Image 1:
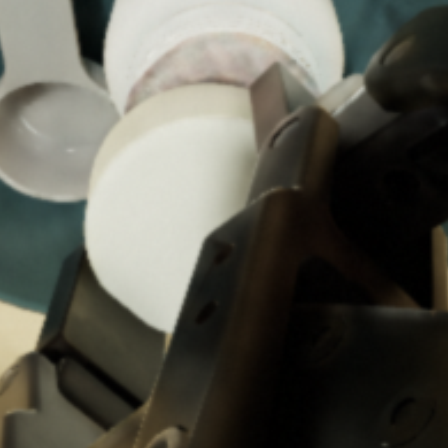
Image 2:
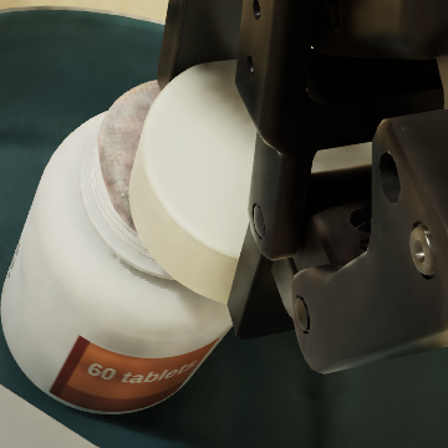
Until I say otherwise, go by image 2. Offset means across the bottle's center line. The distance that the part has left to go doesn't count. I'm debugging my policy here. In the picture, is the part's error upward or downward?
Downward
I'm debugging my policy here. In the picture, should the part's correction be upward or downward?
Upward
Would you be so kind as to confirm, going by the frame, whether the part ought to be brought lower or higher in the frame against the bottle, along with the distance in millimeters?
Higher, 9 mm
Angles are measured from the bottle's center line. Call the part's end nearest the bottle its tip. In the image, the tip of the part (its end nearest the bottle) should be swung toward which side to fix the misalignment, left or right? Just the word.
left
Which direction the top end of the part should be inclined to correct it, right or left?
It should be inclined to the right.
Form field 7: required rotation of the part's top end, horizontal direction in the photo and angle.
Right, 5°
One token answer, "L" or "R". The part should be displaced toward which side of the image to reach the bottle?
L
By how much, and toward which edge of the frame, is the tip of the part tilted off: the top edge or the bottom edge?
6° toward the bottom edge
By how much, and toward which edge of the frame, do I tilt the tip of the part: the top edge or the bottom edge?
6° toward the top edge
